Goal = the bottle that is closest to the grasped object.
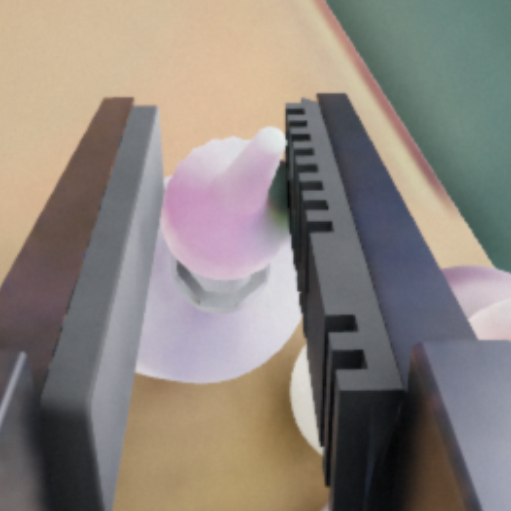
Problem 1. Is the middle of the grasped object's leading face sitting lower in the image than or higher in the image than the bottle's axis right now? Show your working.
Leading end at (222, 218), bottle at (222, 258)
Gap along the axis ≈ 2.2 mm
Pushed straight on, it lands at (221, 221)
Its miss has a component of 36.5 px up in the image
Scale that way ≈ 7.39 px/mm
Offset = 36.5 / 7.39 = 4.9 mm
=> higher
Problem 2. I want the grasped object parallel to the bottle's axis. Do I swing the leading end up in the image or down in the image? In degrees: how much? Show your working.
Leading end at (222, 218)
30 mm back along its center line: (257, 154)
If it were straight, that would be at (249, 155)
The difference has a component of 1.8 px up in the image
At about 10.29 px/mm, that's 1.8 / 10.29 = 0.2 mm
Its tail end leans asin(0.2 / 30) = 0° that way
=> 0 degrees
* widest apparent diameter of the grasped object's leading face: 126 px
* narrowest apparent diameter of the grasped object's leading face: 122 px
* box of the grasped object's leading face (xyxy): [159, 156, 285, 281]
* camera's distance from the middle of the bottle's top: 10.6 cm
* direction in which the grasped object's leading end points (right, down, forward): [-0.14, 0.16, 0.98]
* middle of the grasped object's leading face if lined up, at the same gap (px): (223, 255)
